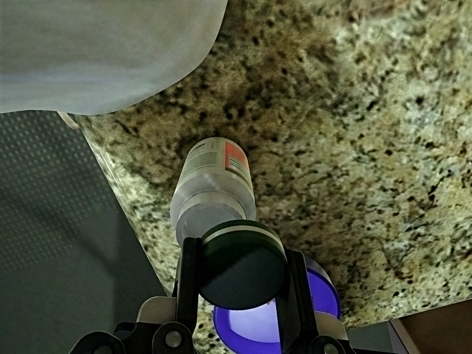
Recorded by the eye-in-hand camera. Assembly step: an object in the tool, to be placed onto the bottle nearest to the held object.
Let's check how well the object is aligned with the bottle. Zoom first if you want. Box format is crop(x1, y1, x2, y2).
crop(130, 110, 350, 330)
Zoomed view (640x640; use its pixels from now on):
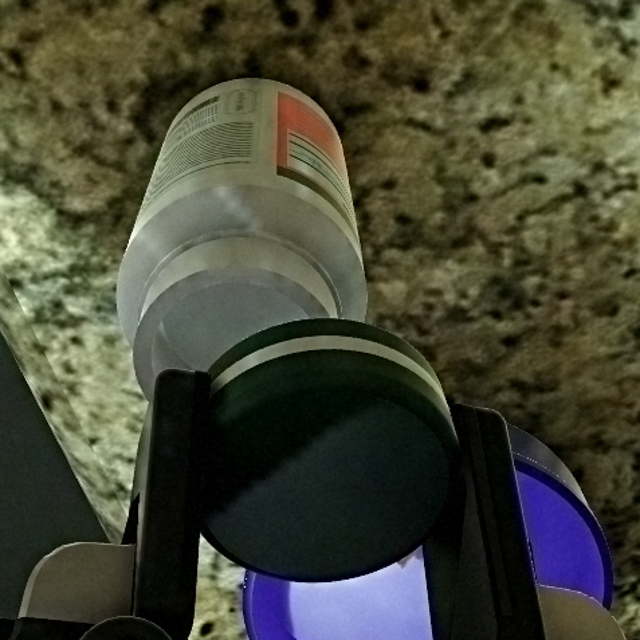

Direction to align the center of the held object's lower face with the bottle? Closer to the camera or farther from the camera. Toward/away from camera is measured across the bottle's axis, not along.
farther
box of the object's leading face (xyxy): [186, 316, 444, 517]

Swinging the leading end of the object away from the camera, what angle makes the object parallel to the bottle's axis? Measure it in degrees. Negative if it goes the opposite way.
6

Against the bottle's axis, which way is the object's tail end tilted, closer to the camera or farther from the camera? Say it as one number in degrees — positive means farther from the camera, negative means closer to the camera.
6
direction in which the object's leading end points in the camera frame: [-0.08, -0.47, 0.88]

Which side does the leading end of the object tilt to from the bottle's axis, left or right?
left
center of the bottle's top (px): (237, 359)
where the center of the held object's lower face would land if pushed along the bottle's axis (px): (311, 332)
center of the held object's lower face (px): (316, 423)
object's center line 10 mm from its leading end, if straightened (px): (319, 464)
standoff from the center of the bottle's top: 27.5 mm

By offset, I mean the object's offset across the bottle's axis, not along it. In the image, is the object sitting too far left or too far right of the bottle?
Right
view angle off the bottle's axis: 32°
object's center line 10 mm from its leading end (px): (322, 470)
